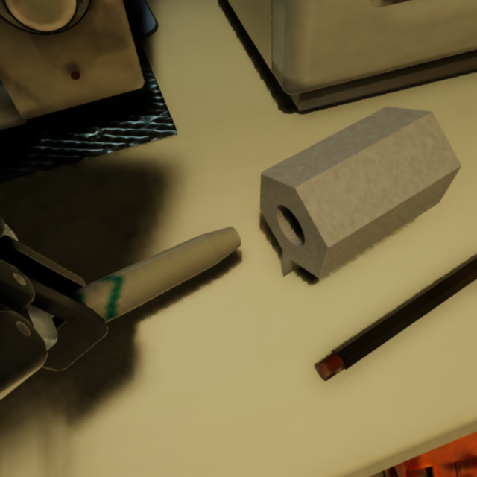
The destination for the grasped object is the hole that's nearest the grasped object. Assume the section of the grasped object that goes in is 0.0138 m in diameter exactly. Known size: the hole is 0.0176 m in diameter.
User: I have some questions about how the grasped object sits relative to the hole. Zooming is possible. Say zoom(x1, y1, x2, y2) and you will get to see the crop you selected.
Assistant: zoom(90, 110, 340, 360)
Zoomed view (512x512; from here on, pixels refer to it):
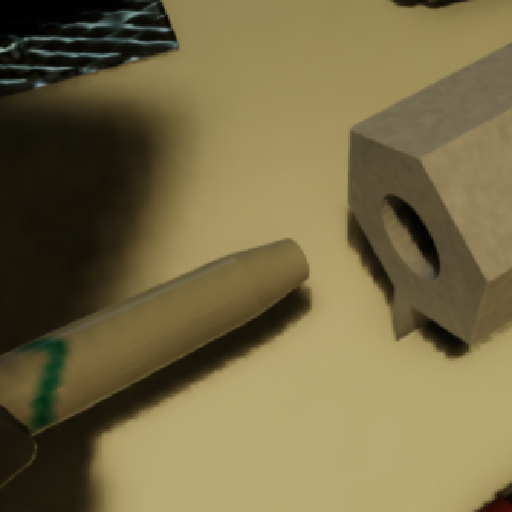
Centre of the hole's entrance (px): (409, 237)
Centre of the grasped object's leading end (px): (298, 258)
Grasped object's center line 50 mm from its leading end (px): (44, 382)
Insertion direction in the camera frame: [0.84, -0.47, 0.28]
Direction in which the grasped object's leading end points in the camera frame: [0.85, -0.42, 0.34]
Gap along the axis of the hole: 18 mm
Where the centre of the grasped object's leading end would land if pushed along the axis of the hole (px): (375, 214)
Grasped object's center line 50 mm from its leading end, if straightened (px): (52, 396)
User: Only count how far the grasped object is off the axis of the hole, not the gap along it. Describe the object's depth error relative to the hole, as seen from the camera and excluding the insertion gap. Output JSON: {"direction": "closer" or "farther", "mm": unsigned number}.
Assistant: {"direction": "farther", "mm": 9}
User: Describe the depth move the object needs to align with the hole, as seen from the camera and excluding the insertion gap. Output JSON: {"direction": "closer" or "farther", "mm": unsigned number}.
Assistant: {"direction": "closer", "mm": 9}
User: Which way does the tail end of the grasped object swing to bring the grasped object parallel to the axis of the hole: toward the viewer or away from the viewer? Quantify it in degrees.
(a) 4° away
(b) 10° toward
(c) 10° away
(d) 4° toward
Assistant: a
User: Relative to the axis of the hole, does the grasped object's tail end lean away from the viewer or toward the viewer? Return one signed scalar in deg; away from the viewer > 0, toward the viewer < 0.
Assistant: -4
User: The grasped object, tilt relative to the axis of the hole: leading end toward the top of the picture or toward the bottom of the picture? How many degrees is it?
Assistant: Down, 3°
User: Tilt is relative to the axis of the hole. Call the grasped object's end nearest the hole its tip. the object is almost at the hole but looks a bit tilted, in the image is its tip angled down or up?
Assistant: its tip is angled down.
